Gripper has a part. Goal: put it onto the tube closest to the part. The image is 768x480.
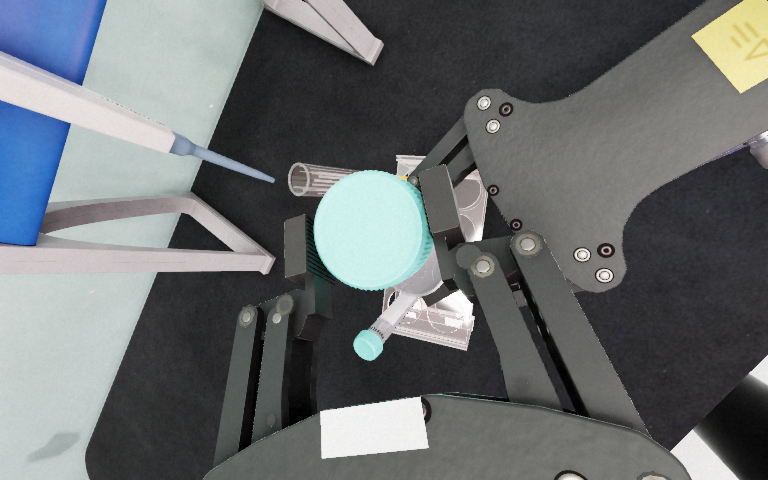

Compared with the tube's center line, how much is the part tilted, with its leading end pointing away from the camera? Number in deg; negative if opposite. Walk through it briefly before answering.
Leading end at (380, 230)
10 mm back along its center line: (370, 230)
If it were straight, that would be at (367, 231)
The difference has a component of 2.4 px toward the camera
At about 3.28 px/mm, that's 2.4 / 3.28 = 0.7 mm
Its tail end leans asin(0.7 / 10) = 4° that way, so its leading end points away from the camera
Answer: 4
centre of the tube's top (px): (413, 262)
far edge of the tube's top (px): (382, 270)
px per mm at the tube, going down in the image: 2.5
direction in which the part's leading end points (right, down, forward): [0.27, -0.04, 0.96]
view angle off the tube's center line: 16 deg
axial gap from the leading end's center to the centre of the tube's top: 31.4 mm
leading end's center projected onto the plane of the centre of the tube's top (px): (407, 228)
